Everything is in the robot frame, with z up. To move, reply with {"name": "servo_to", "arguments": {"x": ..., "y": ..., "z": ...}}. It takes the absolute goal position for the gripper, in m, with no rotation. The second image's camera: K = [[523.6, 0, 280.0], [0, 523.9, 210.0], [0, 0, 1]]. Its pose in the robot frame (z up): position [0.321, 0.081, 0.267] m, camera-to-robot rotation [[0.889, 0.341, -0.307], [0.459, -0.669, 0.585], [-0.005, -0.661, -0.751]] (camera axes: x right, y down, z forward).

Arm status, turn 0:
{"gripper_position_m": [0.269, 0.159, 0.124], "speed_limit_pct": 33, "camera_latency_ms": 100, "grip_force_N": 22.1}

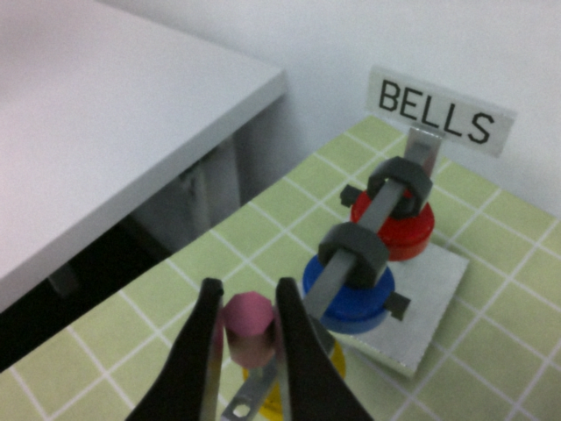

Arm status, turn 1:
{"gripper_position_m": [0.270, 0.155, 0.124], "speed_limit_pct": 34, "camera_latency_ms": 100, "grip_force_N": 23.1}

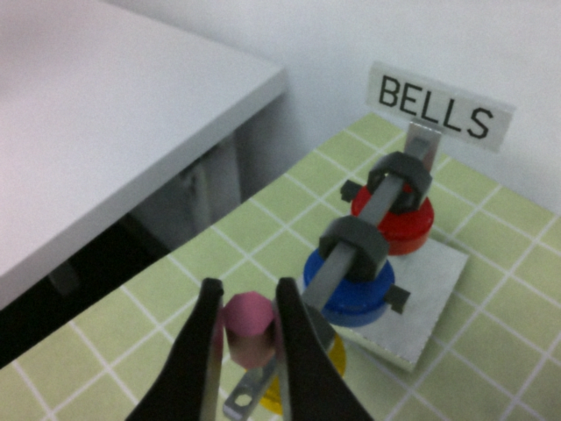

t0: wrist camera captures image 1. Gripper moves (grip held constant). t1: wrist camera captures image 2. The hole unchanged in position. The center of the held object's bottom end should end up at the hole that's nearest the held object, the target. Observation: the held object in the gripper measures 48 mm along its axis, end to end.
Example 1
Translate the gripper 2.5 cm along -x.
{"name": "servo_to", "arguments": {"x": 0.245, "y": 0.155, "z": 0.124}}

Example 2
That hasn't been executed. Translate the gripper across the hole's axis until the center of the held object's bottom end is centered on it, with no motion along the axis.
{"name": "servo_to", "arguments": {"x": 0.268, "y": 0.148, "z": 0.124}}

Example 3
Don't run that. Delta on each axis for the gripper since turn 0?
[0.001, -0.004, 0.000]
